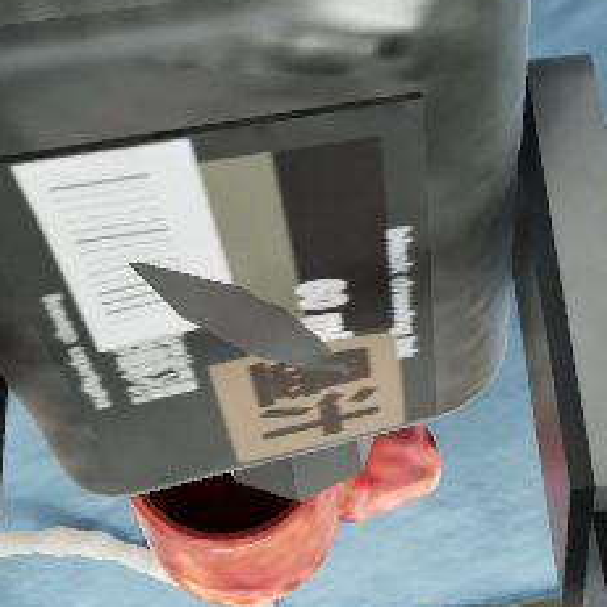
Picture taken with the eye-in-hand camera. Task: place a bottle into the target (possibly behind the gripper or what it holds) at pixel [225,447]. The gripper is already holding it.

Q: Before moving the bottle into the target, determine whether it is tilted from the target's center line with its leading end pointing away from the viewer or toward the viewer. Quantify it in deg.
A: away, 3°
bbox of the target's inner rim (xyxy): [136, 367, 316, 534]
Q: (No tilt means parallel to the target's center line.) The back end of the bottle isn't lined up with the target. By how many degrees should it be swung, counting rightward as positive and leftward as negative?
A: +2°
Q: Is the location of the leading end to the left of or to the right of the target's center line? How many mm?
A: right, 8.8 mm
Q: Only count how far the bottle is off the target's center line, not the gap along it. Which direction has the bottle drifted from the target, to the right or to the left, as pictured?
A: It has drifted to the right.
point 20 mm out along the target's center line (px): (204, 374)
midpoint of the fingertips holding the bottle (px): (240, 205)
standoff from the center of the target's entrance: 5.0 mm
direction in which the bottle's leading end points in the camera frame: [0.10, 0.46, 0.88]
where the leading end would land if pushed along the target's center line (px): (299, 436)
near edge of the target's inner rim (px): (243, 532)
